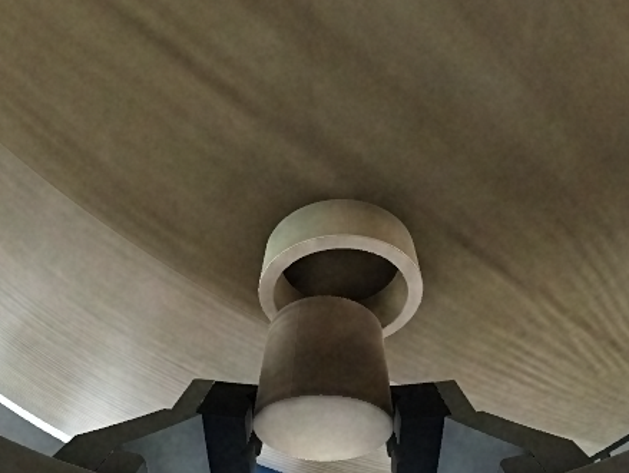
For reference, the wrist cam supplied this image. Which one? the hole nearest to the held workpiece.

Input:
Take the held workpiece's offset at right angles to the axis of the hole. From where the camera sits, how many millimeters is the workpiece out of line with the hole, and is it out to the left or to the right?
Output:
4.0 mm, to the left

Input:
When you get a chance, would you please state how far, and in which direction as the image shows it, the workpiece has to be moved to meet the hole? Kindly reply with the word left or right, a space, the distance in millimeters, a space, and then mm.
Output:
right 4.0 mm

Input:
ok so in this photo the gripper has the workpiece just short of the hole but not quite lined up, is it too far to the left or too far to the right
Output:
too far to the left

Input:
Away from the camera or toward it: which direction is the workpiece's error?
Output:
Away from the camera.

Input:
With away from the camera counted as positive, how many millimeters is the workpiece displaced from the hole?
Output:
10.7 mm

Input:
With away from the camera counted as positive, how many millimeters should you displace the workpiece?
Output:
-10.7 mm

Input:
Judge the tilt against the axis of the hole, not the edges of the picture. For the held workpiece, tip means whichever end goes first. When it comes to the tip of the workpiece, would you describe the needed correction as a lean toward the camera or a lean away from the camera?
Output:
Toward
